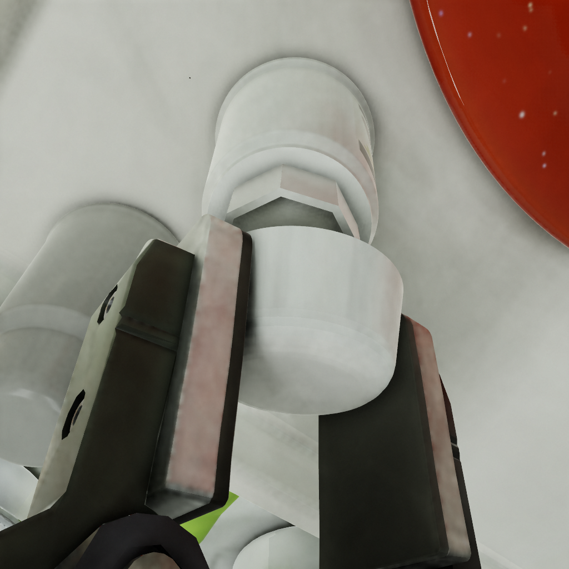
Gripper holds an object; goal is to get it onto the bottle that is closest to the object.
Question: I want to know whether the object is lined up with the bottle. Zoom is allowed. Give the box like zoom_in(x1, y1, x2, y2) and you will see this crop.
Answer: zoom_in(120, 170, 440, 490)
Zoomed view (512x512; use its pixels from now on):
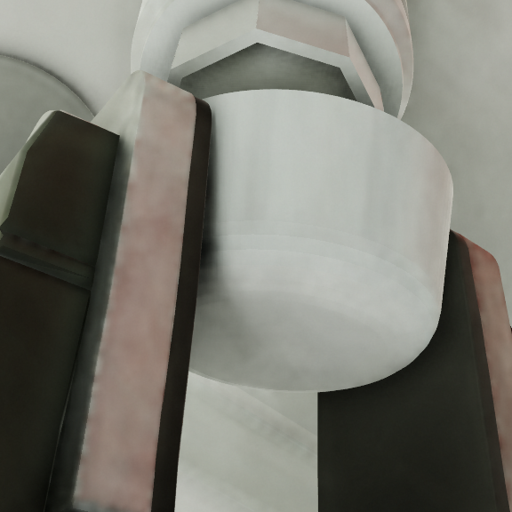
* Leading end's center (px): x=287, y=196
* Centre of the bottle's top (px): x=267, y=141
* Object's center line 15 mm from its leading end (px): x=276, y=335
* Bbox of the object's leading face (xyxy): [127, 89, 452, 272]
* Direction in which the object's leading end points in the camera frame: [0.09, -0.82, 0.56]
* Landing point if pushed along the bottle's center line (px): x=288, y=142
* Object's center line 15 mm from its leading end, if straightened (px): x=285, y=295

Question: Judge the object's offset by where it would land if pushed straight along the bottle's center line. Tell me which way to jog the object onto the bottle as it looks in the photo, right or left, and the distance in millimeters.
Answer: Left, 2 millimeters

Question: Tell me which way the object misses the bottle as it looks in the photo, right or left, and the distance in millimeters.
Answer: Right, 2 millimeters

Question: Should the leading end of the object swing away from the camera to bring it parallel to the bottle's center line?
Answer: Yes

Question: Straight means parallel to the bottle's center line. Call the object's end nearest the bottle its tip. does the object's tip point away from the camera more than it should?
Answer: no

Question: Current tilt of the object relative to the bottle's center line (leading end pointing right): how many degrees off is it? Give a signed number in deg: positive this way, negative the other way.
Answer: +2
